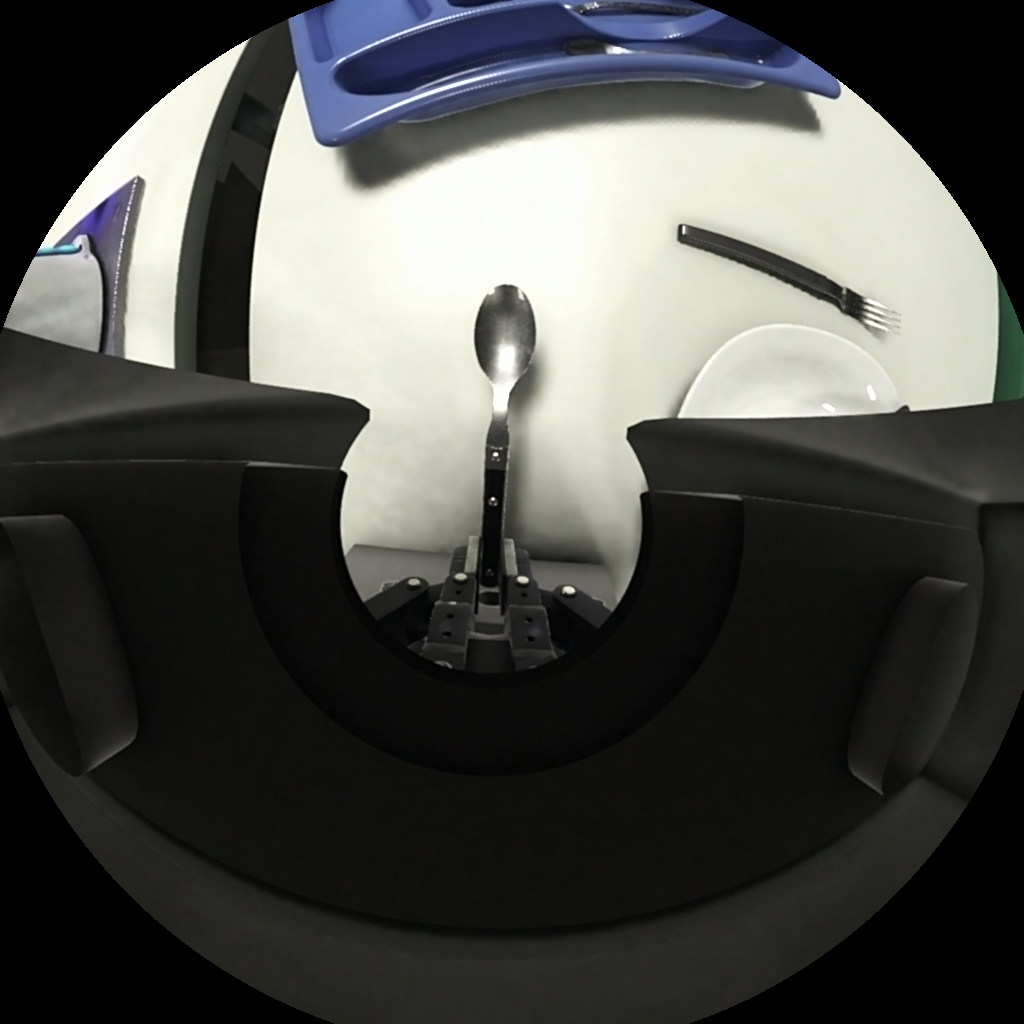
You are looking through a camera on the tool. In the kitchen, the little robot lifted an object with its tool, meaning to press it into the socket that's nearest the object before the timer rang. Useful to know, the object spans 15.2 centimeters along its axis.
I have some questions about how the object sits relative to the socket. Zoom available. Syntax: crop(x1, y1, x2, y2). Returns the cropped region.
crop(450, 500, 590, 640)
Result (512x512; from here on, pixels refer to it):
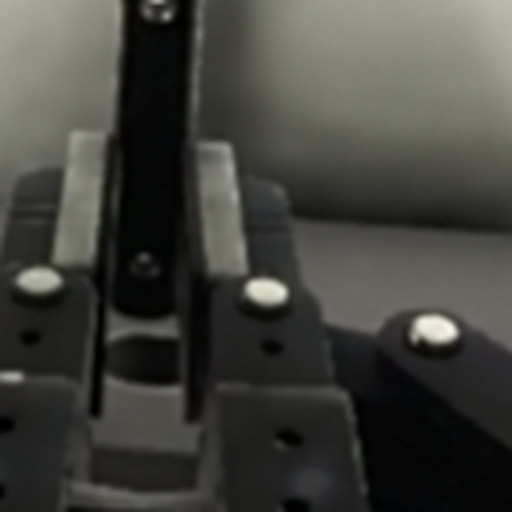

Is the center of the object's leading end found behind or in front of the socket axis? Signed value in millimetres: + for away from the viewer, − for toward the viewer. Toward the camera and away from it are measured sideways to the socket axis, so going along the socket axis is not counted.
-2.3

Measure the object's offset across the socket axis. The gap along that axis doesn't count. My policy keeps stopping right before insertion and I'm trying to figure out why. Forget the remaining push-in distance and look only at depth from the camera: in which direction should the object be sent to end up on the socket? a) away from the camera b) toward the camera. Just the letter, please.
a
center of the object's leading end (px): [143, 318]
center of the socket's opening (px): [153, 360]
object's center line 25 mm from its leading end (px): [151, 173]
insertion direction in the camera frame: [-0.07, 0.91, 0.40]
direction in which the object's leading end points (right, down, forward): [-0.07, 0.91, 0.40]
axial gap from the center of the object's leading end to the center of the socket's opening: 9.5 mm
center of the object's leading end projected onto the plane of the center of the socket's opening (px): [141, 368]
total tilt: 0 degrees
